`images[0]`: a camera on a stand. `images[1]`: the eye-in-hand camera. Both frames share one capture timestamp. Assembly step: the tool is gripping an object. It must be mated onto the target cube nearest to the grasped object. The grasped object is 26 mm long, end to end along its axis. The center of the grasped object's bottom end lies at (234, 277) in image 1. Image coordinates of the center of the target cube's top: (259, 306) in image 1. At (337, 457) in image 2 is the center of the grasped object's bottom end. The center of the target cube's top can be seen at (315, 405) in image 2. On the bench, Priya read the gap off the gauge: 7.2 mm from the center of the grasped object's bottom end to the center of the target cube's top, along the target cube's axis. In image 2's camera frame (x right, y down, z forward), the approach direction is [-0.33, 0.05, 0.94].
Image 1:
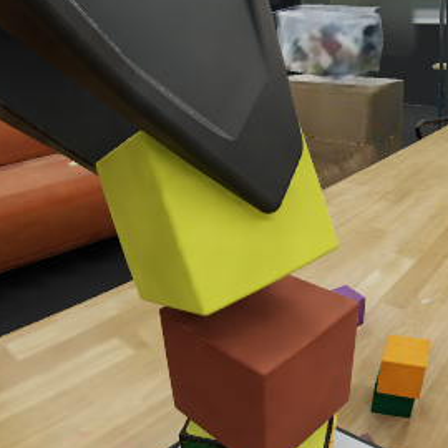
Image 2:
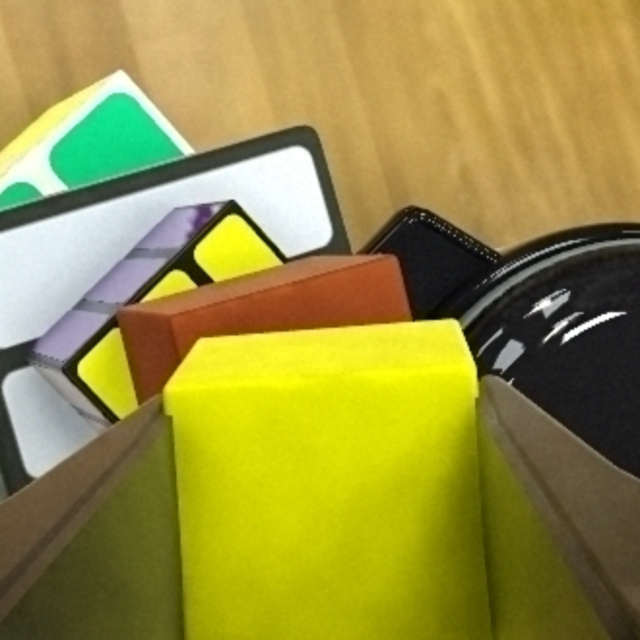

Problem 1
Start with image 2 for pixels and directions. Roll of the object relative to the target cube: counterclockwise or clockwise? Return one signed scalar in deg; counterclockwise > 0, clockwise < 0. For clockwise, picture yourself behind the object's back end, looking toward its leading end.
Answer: -9
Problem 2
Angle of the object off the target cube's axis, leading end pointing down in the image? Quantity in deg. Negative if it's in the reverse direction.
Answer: -12
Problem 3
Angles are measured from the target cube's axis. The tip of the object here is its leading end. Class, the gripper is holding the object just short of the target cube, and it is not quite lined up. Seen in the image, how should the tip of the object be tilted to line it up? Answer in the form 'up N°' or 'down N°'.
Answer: down 12°
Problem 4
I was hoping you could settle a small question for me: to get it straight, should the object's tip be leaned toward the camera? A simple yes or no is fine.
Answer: Yes
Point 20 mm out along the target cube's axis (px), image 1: (256, 200)
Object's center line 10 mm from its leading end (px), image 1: (215, 220)
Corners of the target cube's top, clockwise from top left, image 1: (156, 308), (256, 259), (361, 300), (263, 375)
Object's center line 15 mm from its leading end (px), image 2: (333, 496)
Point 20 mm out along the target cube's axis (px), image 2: (390, 424)
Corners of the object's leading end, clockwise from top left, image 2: (196, 337), (458, 317), (478, 577), (218, 594)
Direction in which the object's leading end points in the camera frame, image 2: [0.05, -0.05, 1.00]
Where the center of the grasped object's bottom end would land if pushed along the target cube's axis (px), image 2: (312, 448)
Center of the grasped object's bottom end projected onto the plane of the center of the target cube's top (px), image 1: (236, 313)
